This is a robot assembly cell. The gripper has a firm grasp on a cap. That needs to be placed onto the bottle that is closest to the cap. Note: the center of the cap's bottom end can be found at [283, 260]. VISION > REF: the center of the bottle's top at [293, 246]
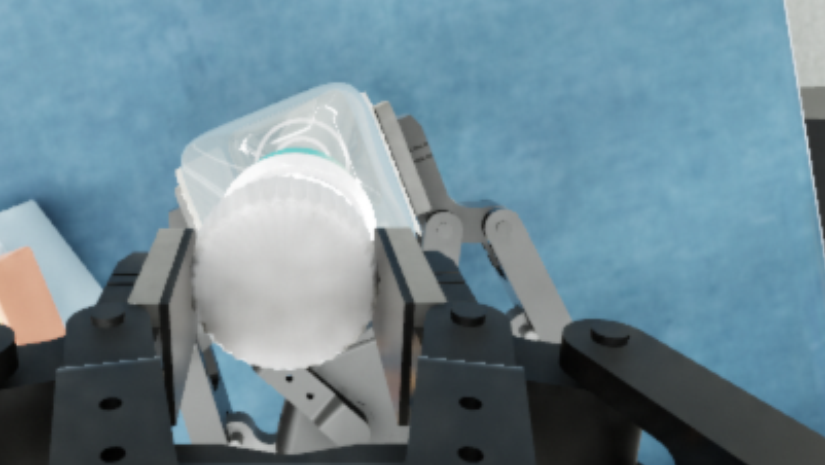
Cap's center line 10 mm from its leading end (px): [283, 281]
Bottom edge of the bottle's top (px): [293, 316]
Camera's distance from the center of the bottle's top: 16.7 cm
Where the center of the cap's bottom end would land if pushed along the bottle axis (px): [284, 253]
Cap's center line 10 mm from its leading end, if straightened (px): [282, 271]

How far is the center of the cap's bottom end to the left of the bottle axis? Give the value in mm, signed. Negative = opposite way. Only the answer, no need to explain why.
2

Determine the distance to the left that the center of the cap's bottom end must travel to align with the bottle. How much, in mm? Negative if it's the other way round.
-2

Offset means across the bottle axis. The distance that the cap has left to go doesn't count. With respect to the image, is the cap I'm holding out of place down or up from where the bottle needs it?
down

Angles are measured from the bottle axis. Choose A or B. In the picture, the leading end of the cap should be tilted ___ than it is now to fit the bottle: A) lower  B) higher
A

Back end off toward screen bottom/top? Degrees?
Toward screen bottom, 12°
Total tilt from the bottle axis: 12°
